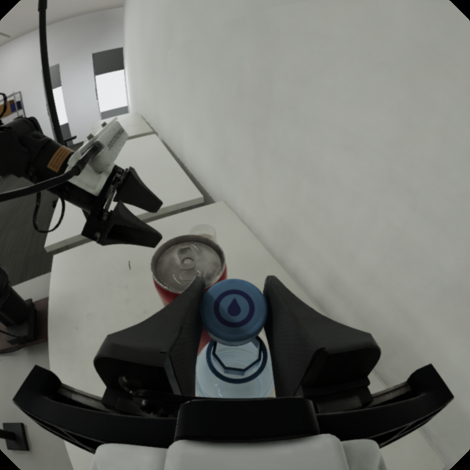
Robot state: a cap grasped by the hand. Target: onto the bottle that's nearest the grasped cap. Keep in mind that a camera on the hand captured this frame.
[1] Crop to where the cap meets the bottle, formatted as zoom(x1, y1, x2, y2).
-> zoom(120, 270, 280, 430)
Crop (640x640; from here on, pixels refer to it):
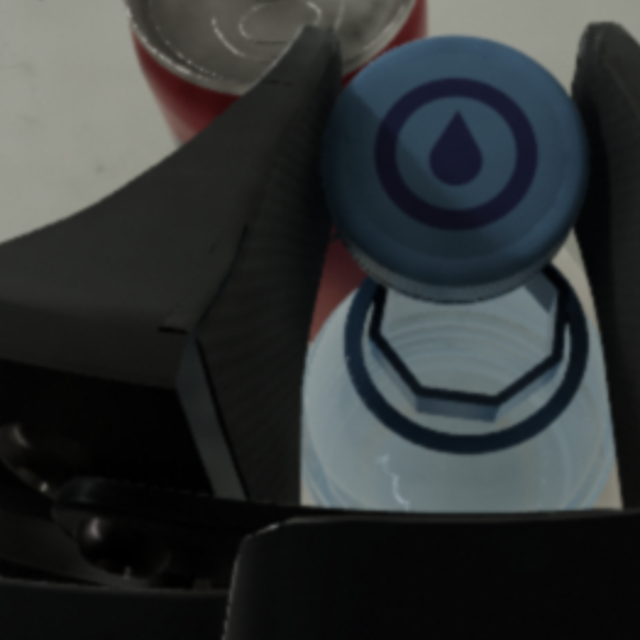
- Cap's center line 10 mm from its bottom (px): (455, 160)
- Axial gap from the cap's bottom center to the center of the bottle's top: 6 mm
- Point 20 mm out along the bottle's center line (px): (477, 252)
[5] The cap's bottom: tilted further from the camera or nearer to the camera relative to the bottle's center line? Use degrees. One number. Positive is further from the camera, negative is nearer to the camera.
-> 11
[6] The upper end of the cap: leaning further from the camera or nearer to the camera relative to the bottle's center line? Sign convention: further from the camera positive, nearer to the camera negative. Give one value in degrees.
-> -11
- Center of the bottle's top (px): (469, 311)
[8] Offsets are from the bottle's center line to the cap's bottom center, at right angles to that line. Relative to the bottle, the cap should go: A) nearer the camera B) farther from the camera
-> A
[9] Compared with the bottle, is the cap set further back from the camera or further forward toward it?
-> Further back
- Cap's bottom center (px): (453, 184)
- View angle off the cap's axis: 16°
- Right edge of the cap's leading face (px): (577, 192)
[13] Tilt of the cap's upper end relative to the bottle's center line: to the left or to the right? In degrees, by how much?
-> Right, 1°
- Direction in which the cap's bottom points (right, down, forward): [-0.03, 0.60, 0.80]
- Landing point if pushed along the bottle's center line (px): (452, 205)
